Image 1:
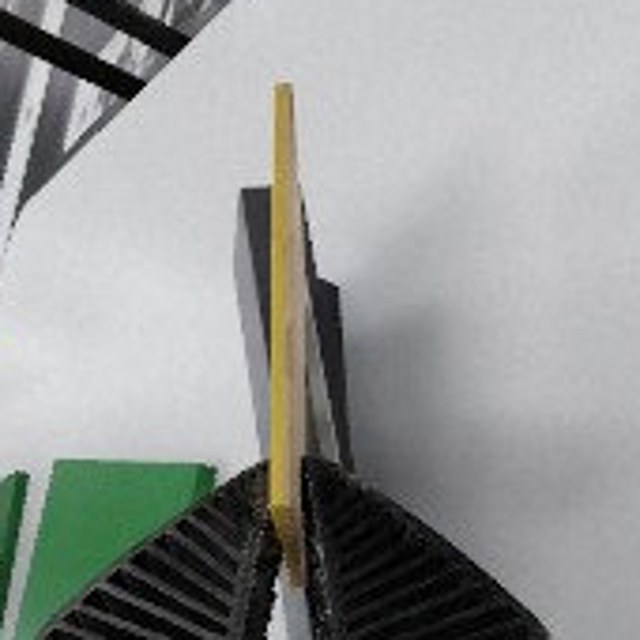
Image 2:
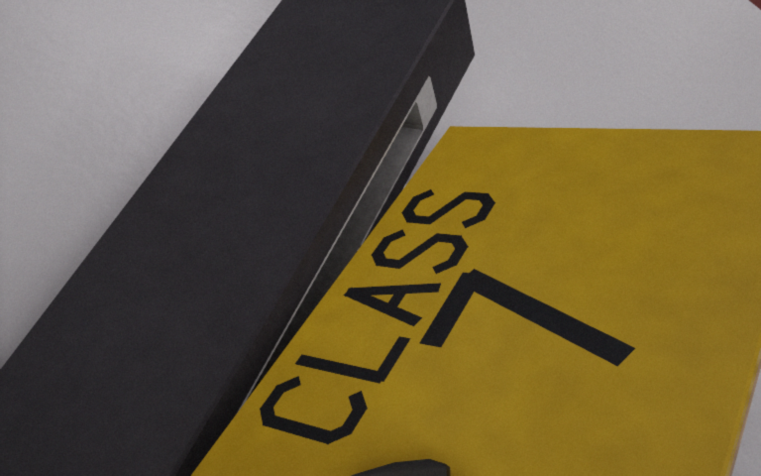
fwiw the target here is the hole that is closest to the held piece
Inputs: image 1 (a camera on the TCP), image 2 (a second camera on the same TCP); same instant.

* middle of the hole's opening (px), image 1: [315, 419]
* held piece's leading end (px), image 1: [298, 413]
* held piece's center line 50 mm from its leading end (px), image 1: [282, 275]
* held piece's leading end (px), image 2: [331, 297]
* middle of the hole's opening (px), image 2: [312, 307]
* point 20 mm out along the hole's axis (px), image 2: [451, 343]
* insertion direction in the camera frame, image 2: [-0.89, -0.19, 0.43]
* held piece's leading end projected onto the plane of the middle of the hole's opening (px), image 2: [302, 289]
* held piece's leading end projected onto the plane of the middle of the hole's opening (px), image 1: [295, 422]

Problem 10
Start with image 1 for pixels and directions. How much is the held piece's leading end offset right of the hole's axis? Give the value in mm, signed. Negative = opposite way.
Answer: -4

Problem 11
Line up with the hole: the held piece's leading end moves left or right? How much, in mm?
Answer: right, 4 mm

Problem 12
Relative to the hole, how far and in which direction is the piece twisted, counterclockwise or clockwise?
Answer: It's twisted 9° clockwise.

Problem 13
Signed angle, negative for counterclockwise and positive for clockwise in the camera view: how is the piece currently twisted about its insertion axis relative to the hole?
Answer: 9°

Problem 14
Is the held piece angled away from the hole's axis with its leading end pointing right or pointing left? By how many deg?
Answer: right, 9 degrees

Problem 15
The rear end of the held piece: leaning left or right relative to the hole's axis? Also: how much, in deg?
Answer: left, 9 degrees

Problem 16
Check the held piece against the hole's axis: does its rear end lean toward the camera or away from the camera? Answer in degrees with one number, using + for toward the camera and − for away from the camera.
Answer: 5

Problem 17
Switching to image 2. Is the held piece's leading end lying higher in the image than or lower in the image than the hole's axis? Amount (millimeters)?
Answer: higher, 2 mm
